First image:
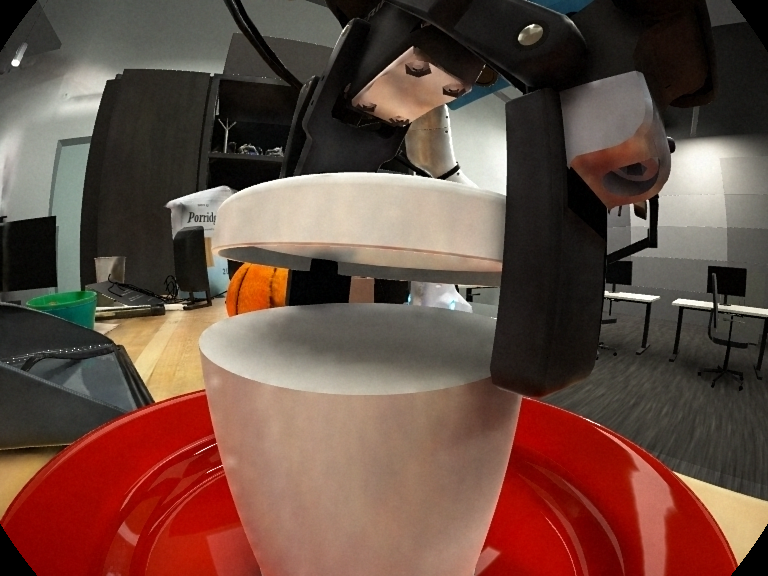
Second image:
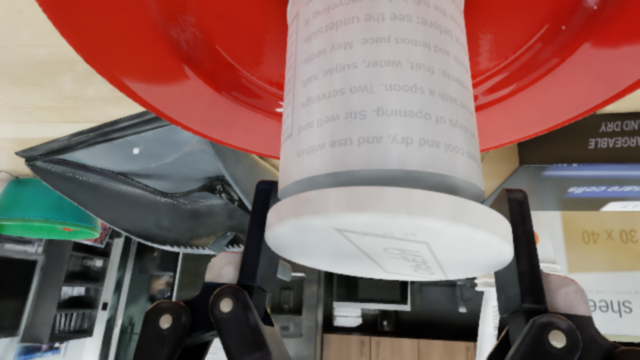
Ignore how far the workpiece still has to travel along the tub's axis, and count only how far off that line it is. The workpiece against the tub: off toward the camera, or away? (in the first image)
away
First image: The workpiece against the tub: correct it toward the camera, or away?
toward the camera
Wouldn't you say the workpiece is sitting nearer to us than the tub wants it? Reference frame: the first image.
No
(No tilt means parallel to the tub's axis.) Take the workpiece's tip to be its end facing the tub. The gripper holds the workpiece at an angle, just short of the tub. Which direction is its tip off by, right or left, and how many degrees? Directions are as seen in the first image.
Left, 4 degrees
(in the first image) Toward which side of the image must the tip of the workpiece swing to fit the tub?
Right
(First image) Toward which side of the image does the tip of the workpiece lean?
Left
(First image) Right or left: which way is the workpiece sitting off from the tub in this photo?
right
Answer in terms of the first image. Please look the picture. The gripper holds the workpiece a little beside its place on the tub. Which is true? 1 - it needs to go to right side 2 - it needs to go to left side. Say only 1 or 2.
2
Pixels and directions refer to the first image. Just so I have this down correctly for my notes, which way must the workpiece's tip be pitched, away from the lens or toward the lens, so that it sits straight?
Away
